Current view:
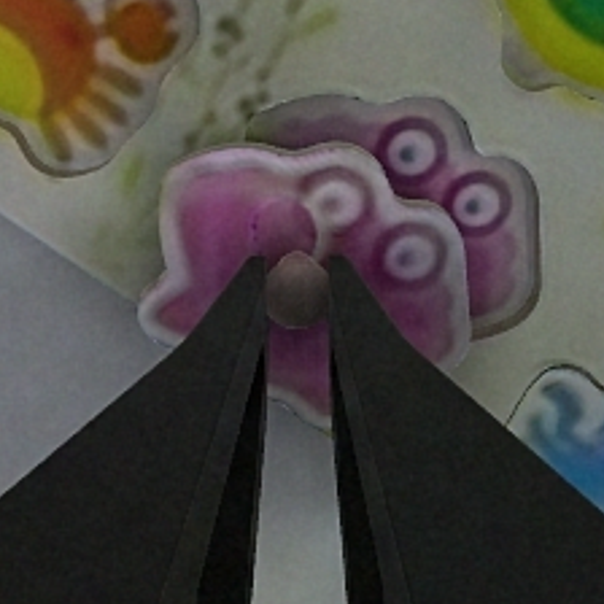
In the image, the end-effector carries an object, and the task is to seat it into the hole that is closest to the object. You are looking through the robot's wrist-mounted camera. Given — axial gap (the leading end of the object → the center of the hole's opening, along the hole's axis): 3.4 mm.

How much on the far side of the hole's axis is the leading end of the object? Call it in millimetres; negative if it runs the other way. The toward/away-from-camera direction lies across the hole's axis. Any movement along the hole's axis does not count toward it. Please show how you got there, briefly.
Leading end at (308, 276), hole at (386, 233)
Gap along the axis ≈ 3.4 mm
Pushed straight in, it lands at (307, 267)
Its miss has a component of 20.2 px farther from the camera
Scale that way ≈ 4.72 px/mm
Offset = 20.2 / 4.72 = 4.3 mm
=> +4.3
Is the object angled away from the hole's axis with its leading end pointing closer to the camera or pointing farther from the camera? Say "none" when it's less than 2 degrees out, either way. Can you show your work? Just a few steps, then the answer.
If it were straight, the object would be seen about 30° from end-on
It's seen about 29° from end-on
Its back end leans 30 - 29 = 1° closer to the camera, so its leading end points farther from the camera
=> none
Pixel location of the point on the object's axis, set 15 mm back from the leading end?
(310, 322)
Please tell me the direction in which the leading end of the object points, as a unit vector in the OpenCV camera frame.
[-0.03, -0.29, 0.96]
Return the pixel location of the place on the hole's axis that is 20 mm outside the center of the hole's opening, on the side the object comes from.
(404, 289)
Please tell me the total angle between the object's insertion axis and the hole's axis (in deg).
0 degrees
